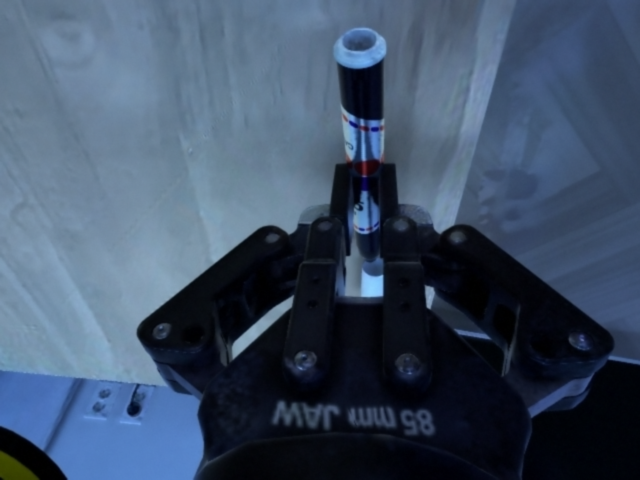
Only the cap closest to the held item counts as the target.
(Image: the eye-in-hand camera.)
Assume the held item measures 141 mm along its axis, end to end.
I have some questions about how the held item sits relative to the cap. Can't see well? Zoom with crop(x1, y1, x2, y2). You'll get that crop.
crop(320, 190, 420, 290)
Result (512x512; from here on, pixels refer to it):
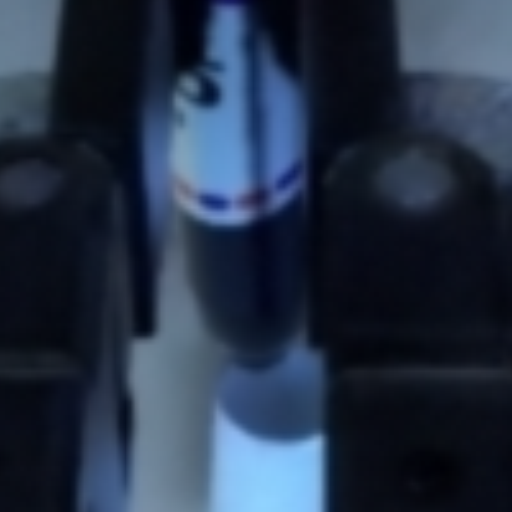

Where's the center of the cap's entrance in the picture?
(281, 393)

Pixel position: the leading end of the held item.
(257, 366)

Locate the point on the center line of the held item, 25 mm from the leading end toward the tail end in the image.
(251, 247)

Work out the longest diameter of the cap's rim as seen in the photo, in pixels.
128

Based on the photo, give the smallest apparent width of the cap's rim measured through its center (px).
94

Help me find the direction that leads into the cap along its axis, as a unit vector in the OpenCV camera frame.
[0.03, 0.71, 0.71]

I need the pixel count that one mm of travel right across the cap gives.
9.1

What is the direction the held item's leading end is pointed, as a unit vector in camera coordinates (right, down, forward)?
[0.12, 0.52, 0.85]

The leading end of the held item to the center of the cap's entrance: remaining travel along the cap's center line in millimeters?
1.7 mm

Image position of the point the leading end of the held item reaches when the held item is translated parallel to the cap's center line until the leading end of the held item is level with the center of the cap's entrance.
(256, 376)

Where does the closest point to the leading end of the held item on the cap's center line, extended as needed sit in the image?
(282, 383)

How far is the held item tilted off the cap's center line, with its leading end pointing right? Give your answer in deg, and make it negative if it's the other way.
+3.2

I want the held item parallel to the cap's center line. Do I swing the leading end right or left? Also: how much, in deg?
3.2 degrees left

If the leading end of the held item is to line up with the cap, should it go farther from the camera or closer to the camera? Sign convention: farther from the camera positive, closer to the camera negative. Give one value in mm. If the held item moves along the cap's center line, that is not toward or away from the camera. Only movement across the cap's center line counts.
-2.3

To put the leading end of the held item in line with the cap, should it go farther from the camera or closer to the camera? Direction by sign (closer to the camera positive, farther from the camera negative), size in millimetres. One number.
+2.3

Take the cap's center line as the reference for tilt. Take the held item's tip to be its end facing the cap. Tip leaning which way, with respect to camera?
Away from the camera.
